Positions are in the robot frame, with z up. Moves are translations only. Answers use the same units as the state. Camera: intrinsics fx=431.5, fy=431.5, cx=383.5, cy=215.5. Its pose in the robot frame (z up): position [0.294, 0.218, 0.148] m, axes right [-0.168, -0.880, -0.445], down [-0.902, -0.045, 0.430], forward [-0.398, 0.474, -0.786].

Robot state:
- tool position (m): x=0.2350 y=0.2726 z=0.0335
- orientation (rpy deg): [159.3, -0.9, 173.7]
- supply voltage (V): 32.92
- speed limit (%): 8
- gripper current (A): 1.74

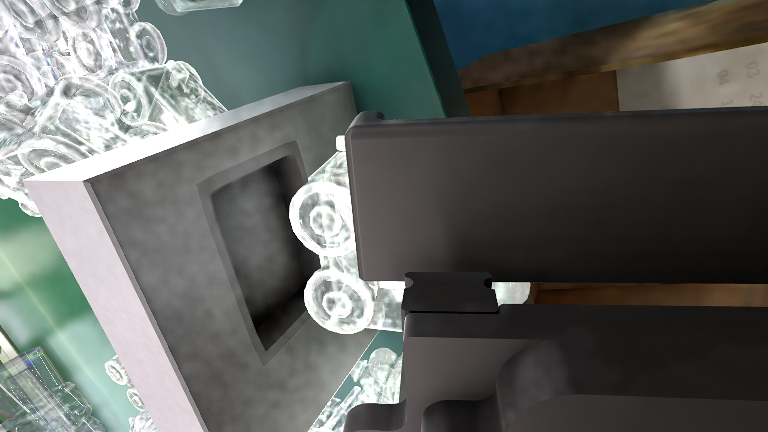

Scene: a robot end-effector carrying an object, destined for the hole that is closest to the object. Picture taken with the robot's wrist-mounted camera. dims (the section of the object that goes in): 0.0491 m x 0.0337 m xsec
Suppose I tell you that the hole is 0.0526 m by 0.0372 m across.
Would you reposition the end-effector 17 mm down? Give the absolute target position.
x=0.2350 y=0.2726 z=0.0165
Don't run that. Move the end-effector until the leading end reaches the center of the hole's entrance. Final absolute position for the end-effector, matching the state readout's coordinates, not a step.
x=0.2341 y=0.2815 z=0.0412
